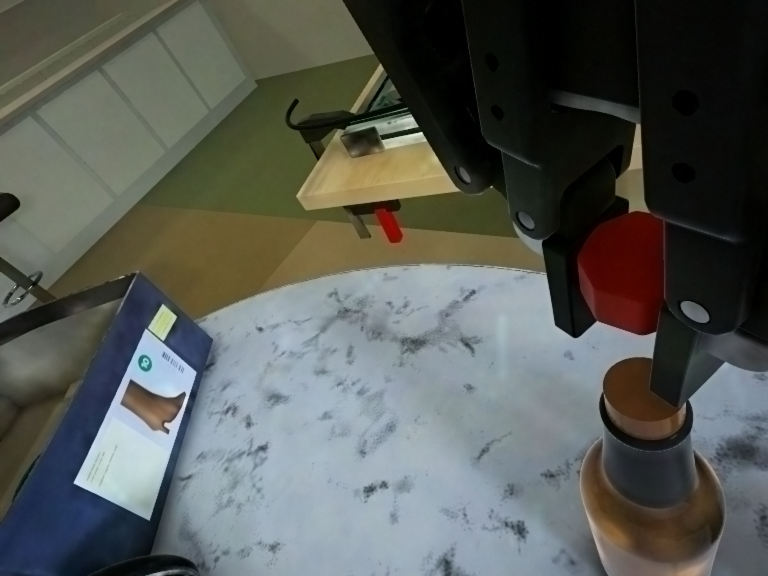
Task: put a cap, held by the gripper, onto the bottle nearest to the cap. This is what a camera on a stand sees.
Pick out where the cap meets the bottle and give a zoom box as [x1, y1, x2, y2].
[498, 210, 768, 480]
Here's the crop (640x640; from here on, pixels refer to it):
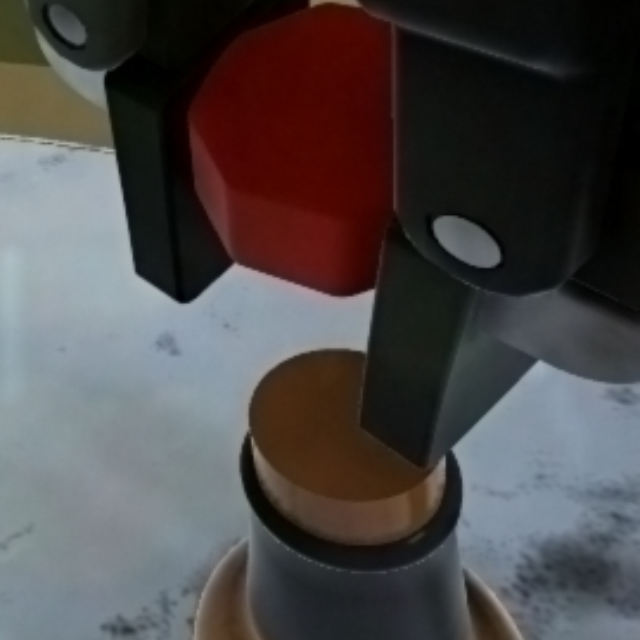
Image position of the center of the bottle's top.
(343, 421)
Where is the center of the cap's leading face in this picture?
(334, 185)
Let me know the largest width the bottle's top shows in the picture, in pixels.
201 px
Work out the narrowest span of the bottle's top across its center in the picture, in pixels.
150 px
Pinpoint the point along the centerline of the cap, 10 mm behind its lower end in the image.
(334, 124)
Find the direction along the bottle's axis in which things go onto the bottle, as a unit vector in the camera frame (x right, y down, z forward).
[0.39, 0.66, 0.64]
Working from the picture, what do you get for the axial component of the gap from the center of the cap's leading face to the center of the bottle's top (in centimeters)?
3.67 cm
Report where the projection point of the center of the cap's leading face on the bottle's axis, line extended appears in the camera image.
(334, 219)
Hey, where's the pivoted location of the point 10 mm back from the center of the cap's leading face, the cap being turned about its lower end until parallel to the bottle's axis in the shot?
(331, 112)
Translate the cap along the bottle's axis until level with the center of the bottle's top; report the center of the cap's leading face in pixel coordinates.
(343, 389)
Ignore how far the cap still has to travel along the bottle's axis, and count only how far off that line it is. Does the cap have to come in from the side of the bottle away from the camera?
Yes
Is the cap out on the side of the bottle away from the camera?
Yes
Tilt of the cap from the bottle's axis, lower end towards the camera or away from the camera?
away
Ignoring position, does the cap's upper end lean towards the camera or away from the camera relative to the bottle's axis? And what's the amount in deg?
towards, 8°
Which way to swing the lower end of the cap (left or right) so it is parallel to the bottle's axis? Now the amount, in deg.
right, 1°
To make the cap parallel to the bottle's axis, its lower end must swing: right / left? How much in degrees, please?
right, 1°
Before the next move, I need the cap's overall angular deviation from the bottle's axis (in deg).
8°
